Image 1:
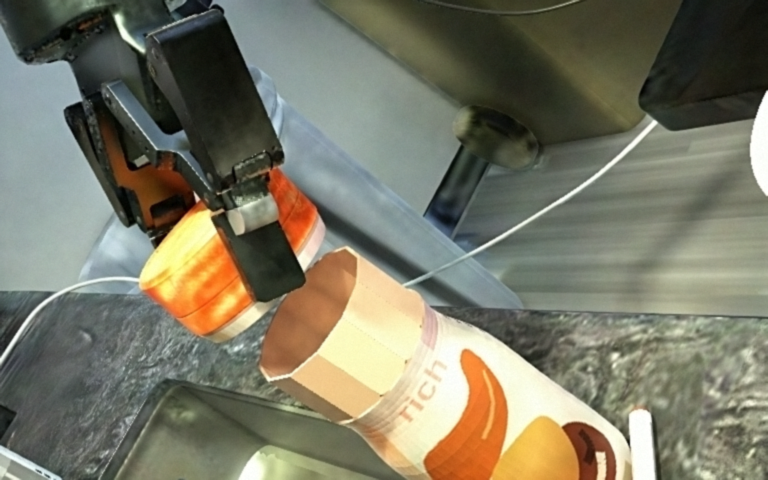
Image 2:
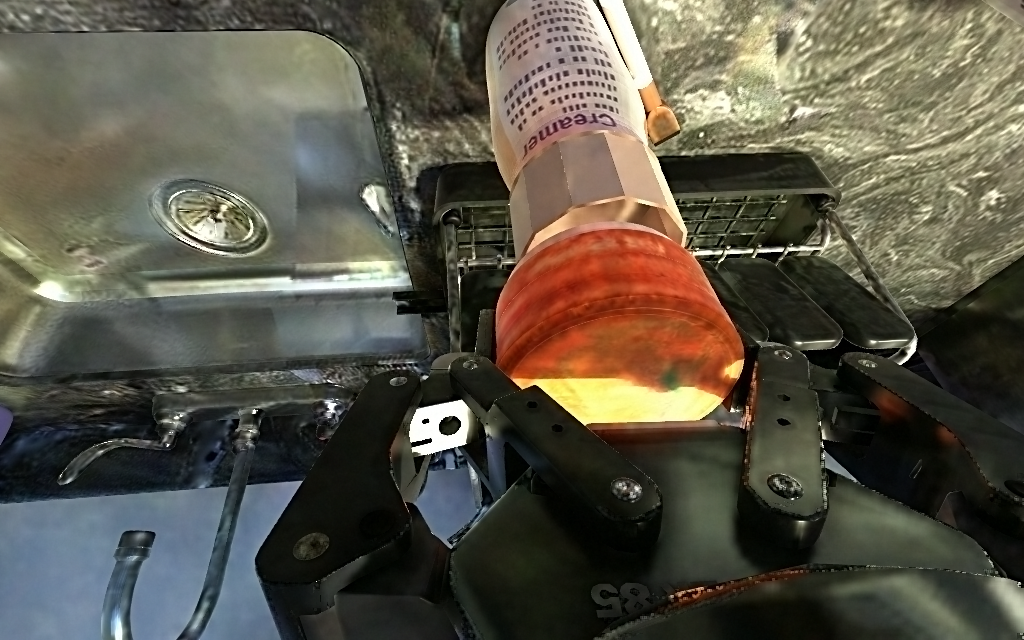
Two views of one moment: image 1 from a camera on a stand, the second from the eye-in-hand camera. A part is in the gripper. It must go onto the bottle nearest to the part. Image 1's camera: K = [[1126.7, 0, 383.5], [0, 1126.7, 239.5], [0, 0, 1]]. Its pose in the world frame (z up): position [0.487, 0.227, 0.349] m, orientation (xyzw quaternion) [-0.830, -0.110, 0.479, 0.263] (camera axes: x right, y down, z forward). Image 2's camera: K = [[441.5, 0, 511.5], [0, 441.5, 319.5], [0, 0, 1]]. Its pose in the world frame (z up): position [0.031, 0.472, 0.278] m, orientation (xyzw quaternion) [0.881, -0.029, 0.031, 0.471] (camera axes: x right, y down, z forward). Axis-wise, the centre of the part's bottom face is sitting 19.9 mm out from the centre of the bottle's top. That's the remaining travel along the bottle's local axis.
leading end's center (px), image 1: (267, 281)
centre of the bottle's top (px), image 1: (308, 312)
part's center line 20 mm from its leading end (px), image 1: (232, 248)
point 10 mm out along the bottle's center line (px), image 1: (289, 299)
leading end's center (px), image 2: (595, 301)
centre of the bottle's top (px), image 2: (600, 262)
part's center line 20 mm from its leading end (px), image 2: (605, 344)
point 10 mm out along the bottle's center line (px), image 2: (605, 282)
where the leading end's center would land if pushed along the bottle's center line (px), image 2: (585, 258)
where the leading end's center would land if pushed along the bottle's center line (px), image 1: (305, 306)
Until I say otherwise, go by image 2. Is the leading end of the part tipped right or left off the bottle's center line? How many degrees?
0°
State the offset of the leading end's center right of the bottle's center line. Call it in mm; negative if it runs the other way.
-4.9
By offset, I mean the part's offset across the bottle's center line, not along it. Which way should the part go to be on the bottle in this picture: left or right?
right
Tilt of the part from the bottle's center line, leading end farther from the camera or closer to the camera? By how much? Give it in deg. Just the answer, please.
11° farther
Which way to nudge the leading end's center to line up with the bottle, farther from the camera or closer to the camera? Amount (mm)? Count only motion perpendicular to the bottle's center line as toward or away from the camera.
4.4 mm farther
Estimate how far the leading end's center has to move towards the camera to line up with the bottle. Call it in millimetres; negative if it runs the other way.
-4.4
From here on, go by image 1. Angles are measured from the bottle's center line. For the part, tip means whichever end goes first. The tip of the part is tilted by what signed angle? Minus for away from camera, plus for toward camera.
+6°
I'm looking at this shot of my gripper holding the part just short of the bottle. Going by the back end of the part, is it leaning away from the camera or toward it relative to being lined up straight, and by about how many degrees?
Away from the camera, 6°
